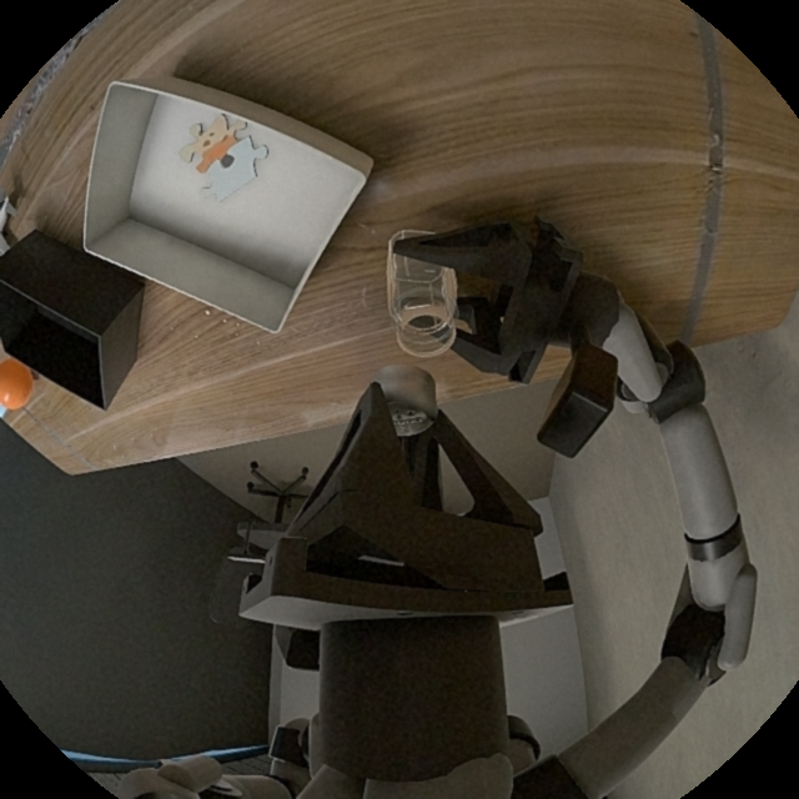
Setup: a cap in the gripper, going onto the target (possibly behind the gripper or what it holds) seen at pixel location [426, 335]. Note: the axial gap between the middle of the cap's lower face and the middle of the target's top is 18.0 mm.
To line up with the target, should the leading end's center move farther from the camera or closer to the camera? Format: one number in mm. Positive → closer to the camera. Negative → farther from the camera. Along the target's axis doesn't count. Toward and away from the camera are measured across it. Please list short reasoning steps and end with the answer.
Leading end at (402,386), target at (426,335)
Gap along the axis ≈ 18.0 mm
Pushed straight on, it lands at (402,362)
Its miss has a component of 25.8 px farther from the camera
Scale that way ≈ 1.45 px/mm
Offset = 25.8 / 1.45 = 17.8 mm
Answer: +17.8
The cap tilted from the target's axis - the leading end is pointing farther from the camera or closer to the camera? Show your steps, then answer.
If it were straight, the cap would be seen about 47° from end-on
It's seen about 50° from end-on
Its rear end leans 50 - 47 = 3° farther from the camera, so its leading end points closer to the camera
Answer: Closer
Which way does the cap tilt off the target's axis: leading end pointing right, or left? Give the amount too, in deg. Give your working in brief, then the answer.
Leading end at (402,386)
20 mm back along its center line: (401,419)
If it were straight, that would be at (403,418)
The difference has a component of 2.2 px left
At about 2.14 px/mm, that's 2.2 / 2.14 = 1.0 mm
Its rear end leans asin(1.0 / 20) = 3° that way, so its leading end points right
Answer: Right, 3°
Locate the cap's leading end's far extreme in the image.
(404,406)
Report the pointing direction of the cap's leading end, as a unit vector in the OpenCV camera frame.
[0.04, -0.79, 0.62]
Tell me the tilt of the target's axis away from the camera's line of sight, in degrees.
38°
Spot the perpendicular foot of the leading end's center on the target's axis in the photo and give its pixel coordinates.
(429,359)
